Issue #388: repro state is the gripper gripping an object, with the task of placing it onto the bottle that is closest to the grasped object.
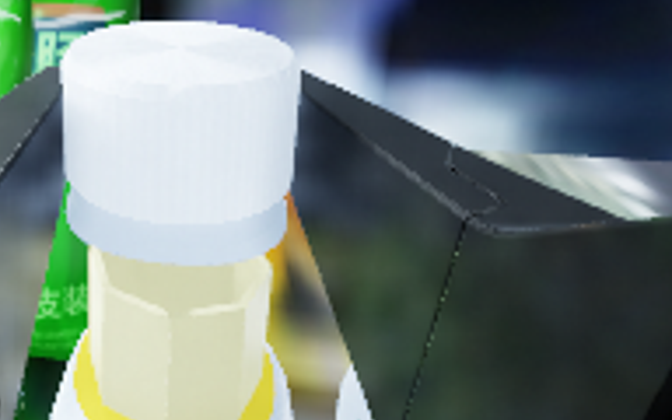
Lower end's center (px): (175, 198)
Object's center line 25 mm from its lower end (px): (179, 56)
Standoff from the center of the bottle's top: 11.0 mm
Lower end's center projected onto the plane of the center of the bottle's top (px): (173, 255)
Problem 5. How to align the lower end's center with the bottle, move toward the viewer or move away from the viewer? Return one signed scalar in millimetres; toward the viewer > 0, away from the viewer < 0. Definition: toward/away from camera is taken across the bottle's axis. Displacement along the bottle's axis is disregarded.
0.2
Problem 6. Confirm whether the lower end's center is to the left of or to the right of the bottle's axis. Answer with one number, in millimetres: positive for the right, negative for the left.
-0.9
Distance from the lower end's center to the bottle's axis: 0.9 mm
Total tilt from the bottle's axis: 1°
